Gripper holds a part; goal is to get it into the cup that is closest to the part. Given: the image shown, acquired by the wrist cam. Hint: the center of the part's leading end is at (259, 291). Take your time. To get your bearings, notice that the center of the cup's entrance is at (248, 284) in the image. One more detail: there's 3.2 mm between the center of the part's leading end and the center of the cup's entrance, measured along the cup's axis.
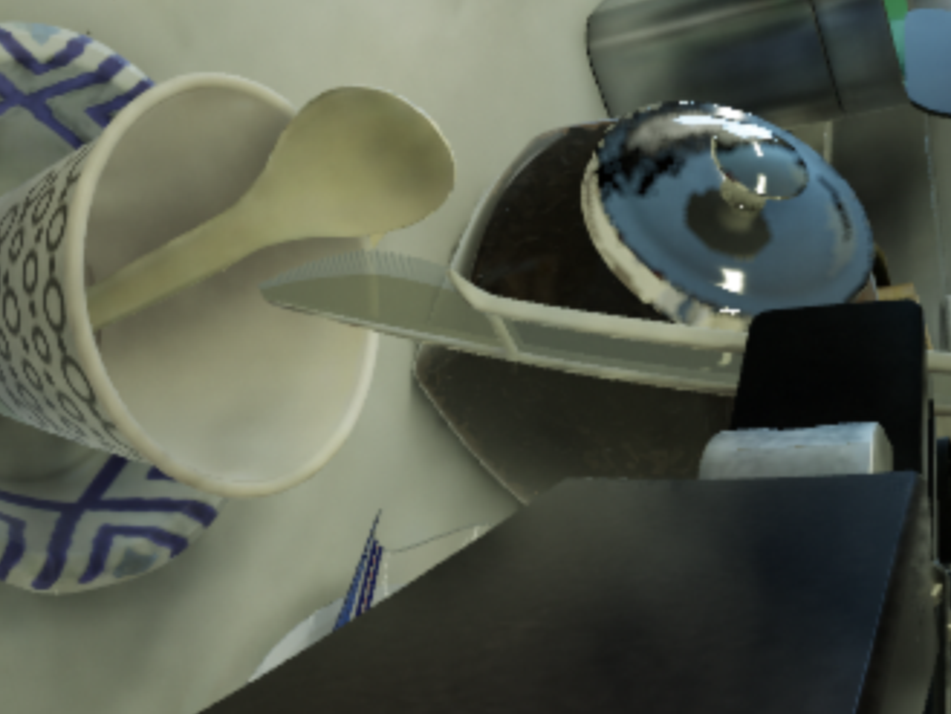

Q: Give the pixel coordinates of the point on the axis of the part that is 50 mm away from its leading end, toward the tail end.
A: (427, 330)
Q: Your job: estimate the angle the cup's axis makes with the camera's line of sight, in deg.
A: 42°
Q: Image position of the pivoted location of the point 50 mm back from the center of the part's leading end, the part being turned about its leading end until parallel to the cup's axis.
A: (446, 265)
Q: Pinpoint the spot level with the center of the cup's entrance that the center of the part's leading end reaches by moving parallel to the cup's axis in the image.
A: (250, 293)
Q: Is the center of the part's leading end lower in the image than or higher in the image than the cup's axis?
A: Lower
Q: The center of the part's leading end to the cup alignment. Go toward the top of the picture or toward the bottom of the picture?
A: Up
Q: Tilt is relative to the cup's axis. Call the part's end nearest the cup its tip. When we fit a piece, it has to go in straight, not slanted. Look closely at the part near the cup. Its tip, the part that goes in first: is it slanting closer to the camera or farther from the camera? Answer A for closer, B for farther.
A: B
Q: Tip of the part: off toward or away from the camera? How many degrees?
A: Away, 8°
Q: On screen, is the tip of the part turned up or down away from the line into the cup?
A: up
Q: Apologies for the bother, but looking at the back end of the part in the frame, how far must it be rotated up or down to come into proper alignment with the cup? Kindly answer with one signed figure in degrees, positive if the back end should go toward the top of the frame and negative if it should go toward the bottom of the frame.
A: +12°
